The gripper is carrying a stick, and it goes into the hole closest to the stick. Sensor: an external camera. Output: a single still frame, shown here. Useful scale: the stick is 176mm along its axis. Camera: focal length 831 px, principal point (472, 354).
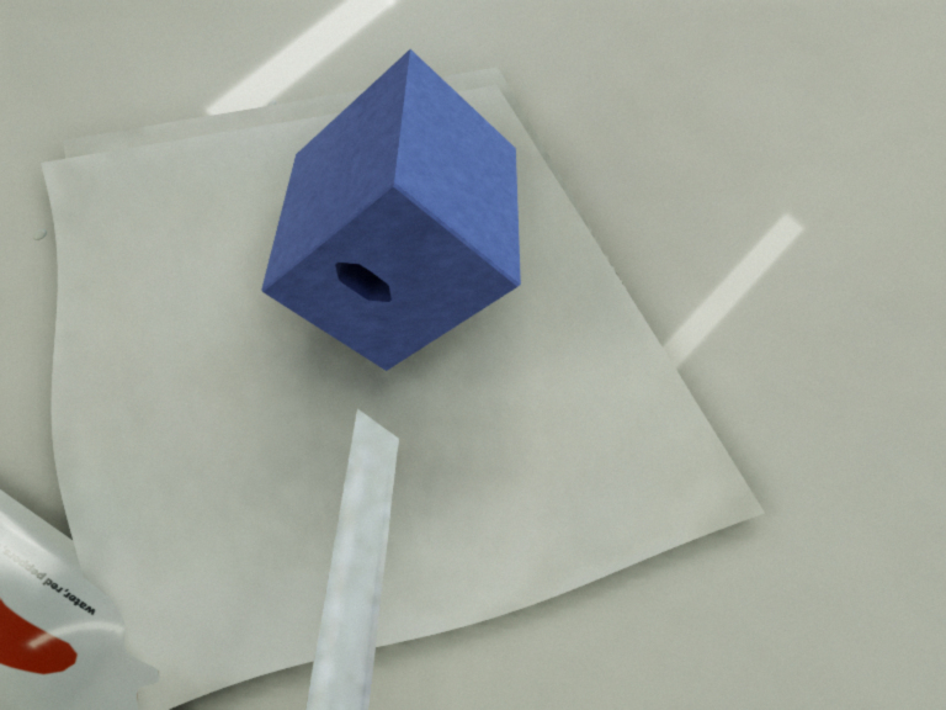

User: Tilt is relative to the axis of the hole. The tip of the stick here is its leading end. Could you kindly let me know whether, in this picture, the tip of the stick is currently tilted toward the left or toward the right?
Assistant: The tip is tilted toward the right.
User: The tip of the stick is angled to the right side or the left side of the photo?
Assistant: It is angled to the right side.
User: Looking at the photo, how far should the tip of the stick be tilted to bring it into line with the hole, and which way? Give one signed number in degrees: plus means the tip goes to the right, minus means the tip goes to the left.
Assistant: -2°
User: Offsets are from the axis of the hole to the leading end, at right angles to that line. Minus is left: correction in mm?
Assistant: -5.1 mm
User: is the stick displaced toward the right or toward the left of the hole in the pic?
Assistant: toward the right
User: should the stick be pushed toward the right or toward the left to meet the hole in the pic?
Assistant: toward the left
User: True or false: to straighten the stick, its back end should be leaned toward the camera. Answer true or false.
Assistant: false
